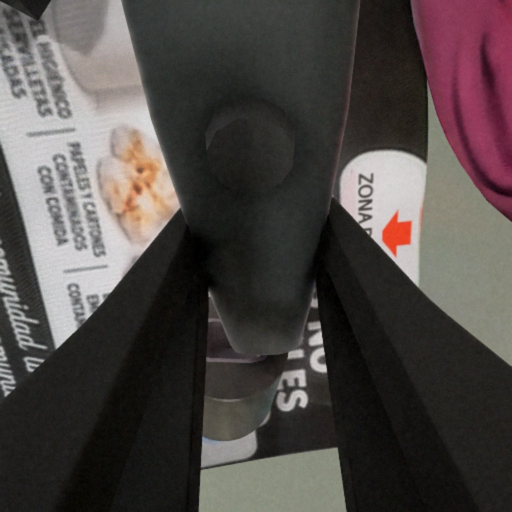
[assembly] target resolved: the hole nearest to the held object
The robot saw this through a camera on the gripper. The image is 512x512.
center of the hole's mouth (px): (230, 339)
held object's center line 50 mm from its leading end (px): (261, 264)
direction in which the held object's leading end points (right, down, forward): [0.05, 0.60, 0.80]
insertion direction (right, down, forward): [-0.10, 0.72, 0.68]
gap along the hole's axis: 4.9 mm
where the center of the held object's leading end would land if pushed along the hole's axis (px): (264, 348)
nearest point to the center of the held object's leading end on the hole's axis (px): (230, 332)

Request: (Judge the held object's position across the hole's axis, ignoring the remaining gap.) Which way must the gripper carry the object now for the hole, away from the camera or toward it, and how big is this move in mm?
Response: Away from the camera, 1.6 mm.

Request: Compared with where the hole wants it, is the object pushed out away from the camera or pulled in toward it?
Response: Pulled in

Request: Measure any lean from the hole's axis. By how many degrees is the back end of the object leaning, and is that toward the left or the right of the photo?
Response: 7.4°, toward the left.

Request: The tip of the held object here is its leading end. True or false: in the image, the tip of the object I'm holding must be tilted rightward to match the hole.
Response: False

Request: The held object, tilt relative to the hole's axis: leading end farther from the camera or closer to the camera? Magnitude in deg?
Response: farther, 10.4°

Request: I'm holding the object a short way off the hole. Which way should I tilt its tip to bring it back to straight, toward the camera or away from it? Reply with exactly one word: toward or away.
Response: toward
